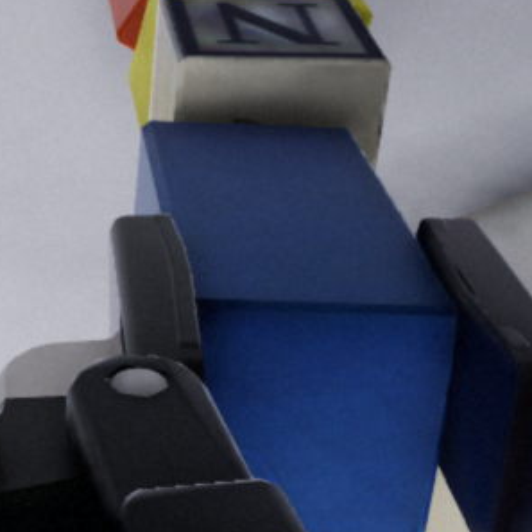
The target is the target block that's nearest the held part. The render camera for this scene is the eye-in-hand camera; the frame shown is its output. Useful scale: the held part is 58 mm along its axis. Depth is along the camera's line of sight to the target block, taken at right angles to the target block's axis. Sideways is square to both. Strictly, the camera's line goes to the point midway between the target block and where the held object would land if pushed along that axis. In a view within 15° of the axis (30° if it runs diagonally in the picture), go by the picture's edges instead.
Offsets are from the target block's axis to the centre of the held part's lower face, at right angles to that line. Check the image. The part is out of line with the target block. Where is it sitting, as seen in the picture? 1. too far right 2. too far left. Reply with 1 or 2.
2
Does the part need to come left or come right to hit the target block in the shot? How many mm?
Right, 8 mm
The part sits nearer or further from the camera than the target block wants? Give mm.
Further, 5 mm.
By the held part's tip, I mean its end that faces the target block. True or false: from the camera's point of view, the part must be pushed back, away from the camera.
False
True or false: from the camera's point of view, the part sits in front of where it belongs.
False
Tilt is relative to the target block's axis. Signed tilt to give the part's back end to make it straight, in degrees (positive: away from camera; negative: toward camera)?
+5°
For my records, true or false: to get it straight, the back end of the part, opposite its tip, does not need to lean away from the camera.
False
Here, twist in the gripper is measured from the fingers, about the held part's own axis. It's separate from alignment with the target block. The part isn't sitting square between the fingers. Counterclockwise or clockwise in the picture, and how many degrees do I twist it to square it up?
Counterclockwise, 2°
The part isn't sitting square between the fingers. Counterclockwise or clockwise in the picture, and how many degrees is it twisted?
Clockwise, 2°
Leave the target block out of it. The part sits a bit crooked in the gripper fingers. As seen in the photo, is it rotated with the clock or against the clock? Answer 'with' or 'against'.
with
